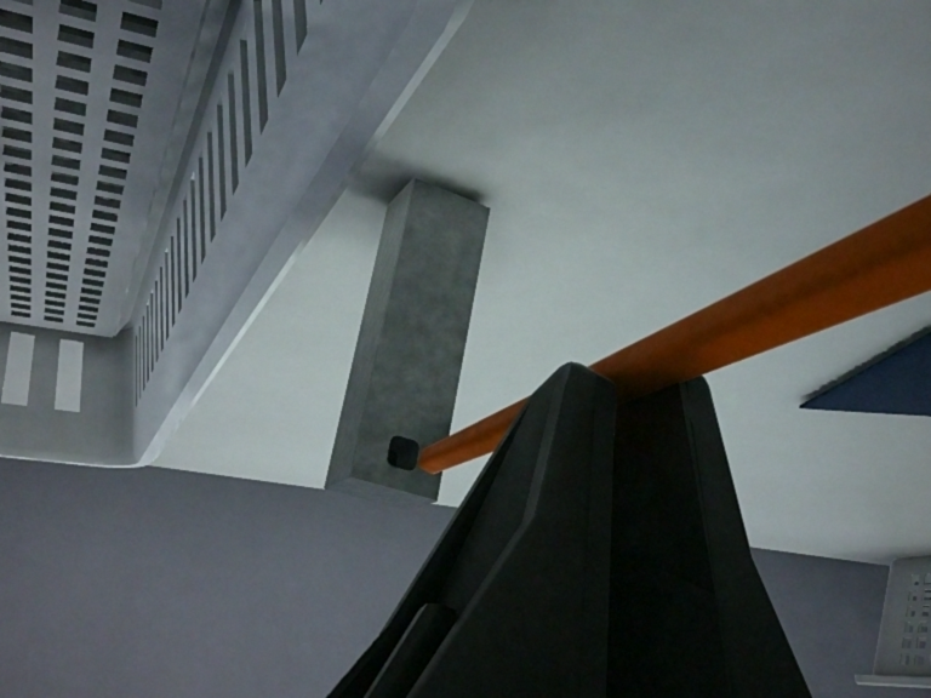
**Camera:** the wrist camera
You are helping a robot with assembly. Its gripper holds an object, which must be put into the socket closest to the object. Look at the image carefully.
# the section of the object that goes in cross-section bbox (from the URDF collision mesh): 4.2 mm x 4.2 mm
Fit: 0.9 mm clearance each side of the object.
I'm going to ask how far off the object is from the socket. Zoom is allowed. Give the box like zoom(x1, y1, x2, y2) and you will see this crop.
zoom(330, 400, 510, 580)
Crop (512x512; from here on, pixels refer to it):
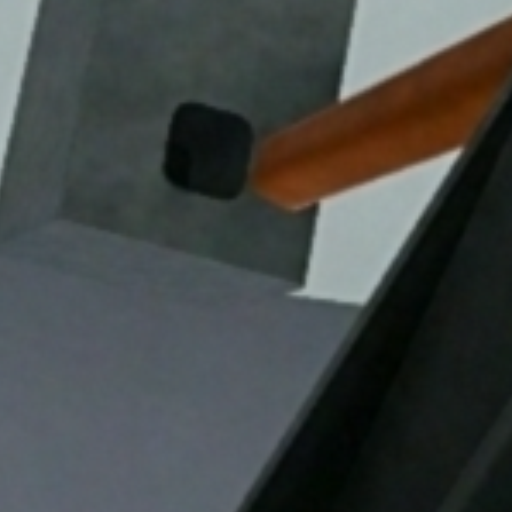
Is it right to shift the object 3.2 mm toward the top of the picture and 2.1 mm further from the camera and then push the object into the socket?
No. Roll the object 14.1° anticlockwise, as seen from its tail end. Then make that move, and guide it straight in.
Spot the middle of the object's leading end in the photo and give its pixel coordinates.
x=280, y=174
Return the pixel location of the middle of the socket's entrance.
x=208, y=150
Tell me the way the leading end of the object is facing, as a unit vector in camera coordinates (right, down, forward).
[-0.44, 0.28, 0.85]
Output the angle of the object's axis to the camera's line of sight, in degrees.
26.6
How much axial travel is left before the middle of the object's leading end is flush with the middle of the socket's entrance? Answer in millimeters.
13.3 mm
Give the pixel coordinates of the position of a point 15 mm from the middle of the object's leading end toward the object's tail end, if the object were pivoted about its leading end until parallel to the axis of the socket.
x=384, y=133
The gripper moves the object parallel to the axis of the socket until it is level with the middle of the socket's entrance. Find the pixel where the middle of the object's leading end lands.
x=199, y=206
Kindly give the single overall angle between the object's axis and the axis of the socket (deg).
1.3
